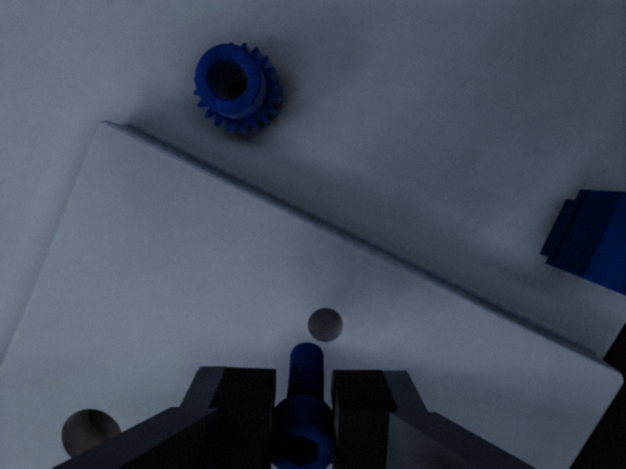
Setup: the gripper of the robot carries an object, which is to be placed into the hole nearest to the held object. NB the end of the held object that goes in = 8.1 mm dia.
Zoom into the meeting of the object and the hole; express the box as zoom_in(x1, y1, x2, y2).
zoom_in(180, 259, 390, 469)
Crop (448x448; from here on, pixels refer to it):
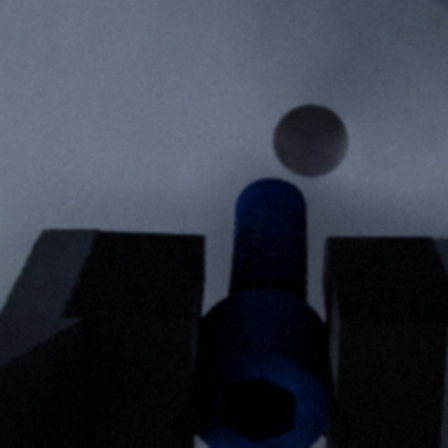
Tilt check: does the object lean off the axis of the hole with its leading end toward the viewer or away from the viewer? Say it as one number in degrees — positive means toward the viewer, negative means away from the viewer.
14
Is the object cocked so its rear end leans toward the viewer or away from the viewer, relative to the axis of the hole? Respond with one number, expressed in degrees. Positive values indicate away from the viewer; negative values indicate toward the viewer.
14
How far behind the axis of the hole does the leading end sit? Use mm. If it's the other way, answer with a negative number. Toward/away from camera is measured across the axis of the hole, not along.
3.9
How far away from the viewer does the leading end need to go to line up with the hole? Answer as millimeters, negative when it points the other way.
-3.9
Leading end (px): (271,204)
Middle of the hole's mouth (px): (311,141)
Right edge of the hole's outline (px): (348,144)
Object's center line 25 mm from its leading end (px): (260,381)
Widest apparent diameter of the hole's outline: 74 px
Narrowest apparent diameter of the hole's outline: 71 px
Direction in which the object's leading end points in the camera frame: [0.02, -0.37, 0.93]
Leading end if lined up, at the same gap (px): (310,174)
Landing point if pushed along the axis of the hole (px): (276,168)
